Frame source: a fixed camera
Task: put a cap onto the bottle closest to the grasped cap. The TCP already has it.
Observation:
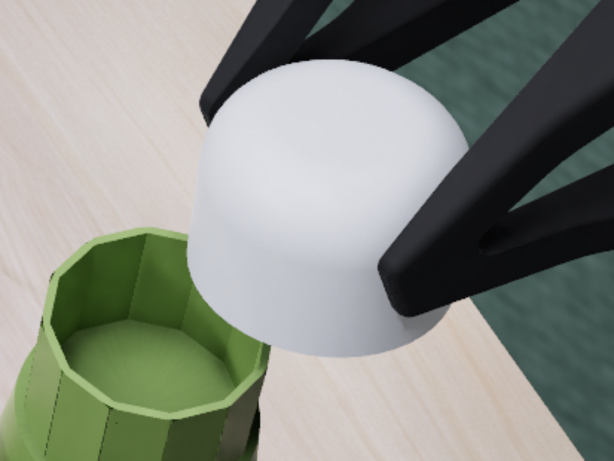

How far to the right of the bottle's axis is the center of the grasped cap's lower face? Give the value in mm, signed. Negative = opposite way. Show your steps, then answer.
Bottom at [322, 264], bottle at [159, 321]
Gap along the axis ≈ 8.6 mm
Pushed straight on, it lands at [312, 296]
Its miss has a component of 141.6 px right
Scale that way ≈ 6.27 px/mm
Offset = 141.6 / 6.27 = 22.6 mm
=> +22.6
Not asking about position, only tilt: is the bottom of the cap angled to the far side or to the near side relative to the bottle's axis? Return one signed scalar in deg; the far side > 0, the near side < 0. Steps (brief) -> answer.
If it were straight, the cap would be seen about 38° from end-on
It's seen about 49° from end-on
Its back end leans 49 - 38 = 11° to the far side, so its bottom points to the near side
=> -11
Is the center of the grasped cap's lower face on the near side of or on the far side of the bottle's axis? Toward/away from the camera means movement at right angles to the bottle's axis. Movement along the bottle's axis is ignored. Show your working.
Bottom at [322, 264], bottle at [159, 321]
Gap along the axis ≈ 8.6 mm
Pushed straight on, it lands at [312, 296]
Its miss has a component of 64.9 px to the far side
Scale that way ≈ 5.02 px/mm
Offset = 64.9 / 5.02 = 12.9 mm
=> Far side
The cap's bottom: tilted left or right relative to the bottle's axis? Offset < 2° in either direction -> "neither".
Right
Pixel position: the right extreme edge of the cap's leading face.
[456, 291]
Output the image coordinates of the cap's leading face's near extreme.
[297, 353]
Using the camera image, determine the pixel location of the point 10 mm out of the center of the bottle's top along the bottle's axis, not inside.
[168, 284]
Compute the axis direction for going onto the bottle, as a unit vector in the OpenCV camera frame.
[-0.18, 0.58, 0.80]
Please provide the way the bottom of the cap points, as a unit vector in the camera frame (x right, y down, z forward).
[-0.12, 0.74, 0.67]
